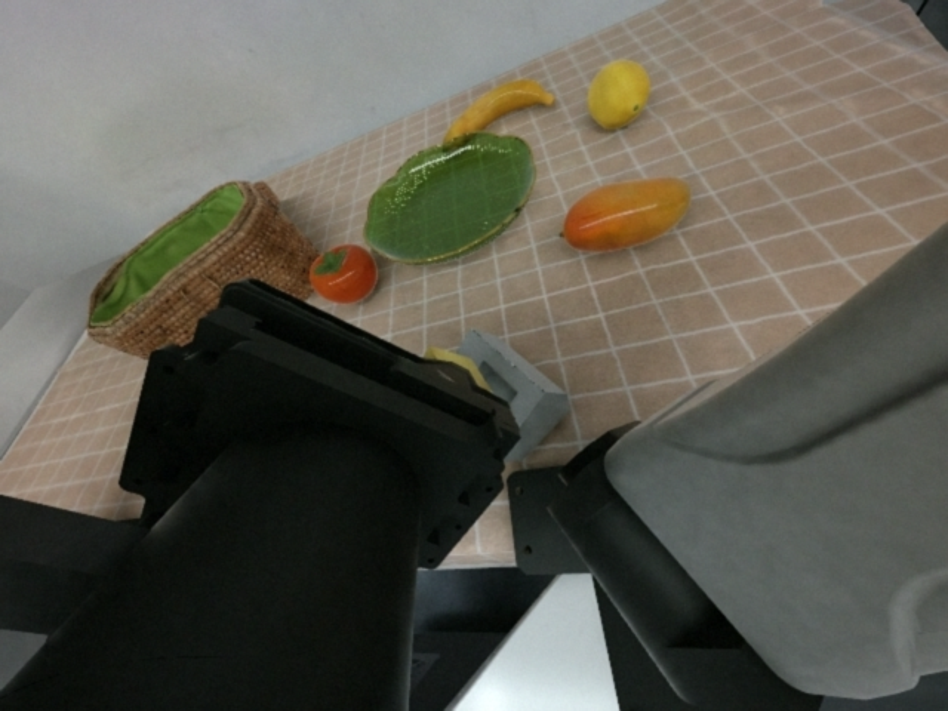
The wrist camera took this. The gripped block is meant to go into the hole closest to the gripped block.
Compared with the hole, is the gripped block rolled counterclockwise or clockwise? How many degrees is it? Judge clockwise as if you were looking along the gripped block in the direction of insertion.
Clockwise, 3°
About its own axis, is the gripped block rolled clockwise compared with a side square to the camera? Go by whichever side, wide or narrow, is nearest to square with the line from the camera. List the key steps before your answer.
Across its leading end, its midline runs from [452, 413] to [481, 373]
Square to the camera, that would run from [459, 420] to [474, 368]
So it's rolled about 31° clockwise
Answer: Yes
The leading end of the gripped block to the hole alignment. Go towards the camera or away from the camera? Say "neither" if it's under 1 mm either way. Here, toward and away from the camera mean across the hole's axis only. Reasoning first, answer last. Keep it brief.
Leading end at [466, 394], hole at [486, 396]
Gap along the axis ≈ 30.5 mm
Pushed straight in, it lands at [493, 395]
Its miss has a component of 7.0 px towards the camera
Scale that way ≈ 1.11 px/mm
Offset = 7.0 / 1.11 = 6.3 mm
Answer: Away
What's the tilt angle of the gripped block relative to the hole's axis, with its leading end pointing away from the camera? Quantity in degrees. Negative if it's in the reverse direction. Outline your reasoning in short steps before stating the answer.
Leading end at [466, 394]
10 mm back along its center line: [454, 391]
If it were straight, that would be at [456, 393]
The difference has a component of 2.3 px away from the camera
At about 1.18 px/mm, that's 2.3 / 1.18 = 1.9 mm
Its tail end leans asin(1.9 / 10) = 11° that way, so its leading end points towards the camera
Answer: -11
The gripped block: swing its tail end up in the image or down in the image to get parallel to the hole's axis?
Down
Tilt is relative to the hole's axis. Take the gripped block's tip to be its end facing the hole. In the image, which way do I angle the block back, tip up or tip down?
Tip up
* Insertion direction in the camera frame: [0.62, 0.14, 0.77]
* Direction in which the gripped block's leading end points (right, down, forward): [0.74, 0.29, 0.61]
